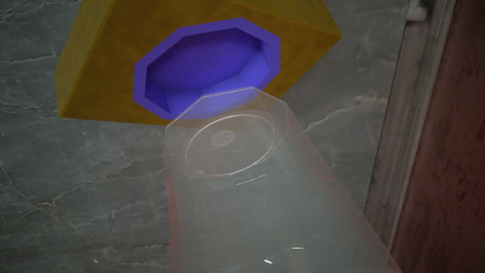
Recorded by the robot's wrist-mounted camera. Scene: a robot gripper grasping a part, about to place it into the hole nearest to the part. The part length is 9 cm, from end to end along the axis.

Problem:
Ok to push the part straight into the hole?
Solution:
No. Tilt the part's rear end 11° away from the camera, pivoting on its leading end. Move the part 0.42 cm away from the camera. Then push it straight in.
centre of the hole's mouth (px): (209,76)
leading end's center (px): (227,135)
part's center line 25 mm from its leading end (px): (241,176)
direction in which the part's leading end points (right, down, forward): [-0.29, -0.73, 0.62]
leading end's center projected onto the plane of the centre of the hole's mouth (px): (206,73)
